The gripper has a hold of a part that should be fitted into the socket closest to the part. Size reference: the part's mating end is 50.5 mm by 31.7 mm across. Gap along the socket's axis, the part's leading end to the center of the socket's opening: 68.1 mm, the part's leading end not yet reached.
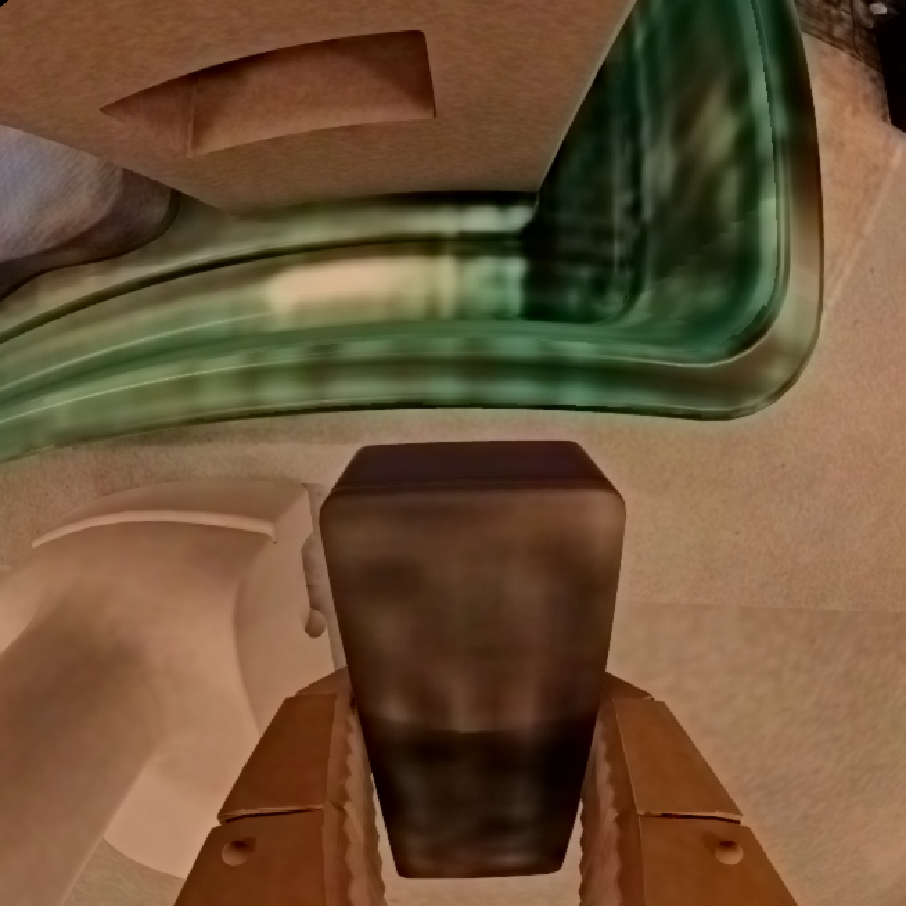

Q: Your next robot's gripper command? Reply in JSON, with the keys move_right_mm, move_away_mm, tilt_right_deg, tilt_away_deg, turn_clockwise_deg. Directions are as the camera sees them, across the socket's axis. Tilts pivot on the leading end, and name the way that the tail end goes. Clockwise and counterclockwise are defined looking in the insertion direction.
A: {"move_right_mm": -32.6, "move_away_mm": -3.1, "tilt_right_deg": -2, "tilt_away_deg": -4, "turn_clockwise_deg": -1}
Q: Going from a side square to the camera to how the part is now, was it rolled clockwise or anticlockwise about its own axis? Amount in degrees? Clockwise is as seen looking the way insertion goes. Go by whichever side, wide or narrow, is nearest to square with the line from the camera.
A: Clockwise, 1°
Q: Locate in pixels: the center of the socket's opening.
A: (277, 99)
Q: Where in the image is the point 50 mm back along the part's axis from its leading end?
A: (474, 675)
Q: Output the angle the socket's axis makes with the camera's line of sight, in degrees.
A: 61°
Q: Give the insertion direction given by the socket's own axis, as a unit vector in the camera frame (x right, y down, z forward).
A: [0.00, -0.90, -0.43]
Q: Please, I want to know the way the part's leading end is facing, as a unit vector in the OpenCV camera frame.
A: [-0.02, -0.86, -0.51]
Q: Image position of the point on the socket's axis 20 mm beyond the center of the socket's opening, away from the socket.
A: (272, 199)
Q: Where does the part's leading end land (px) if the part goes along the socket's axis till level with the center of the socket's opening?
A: (469, 101)
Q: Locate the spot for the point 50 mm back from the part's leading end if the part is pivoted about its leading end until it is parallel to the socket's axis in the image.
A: (470, 686)
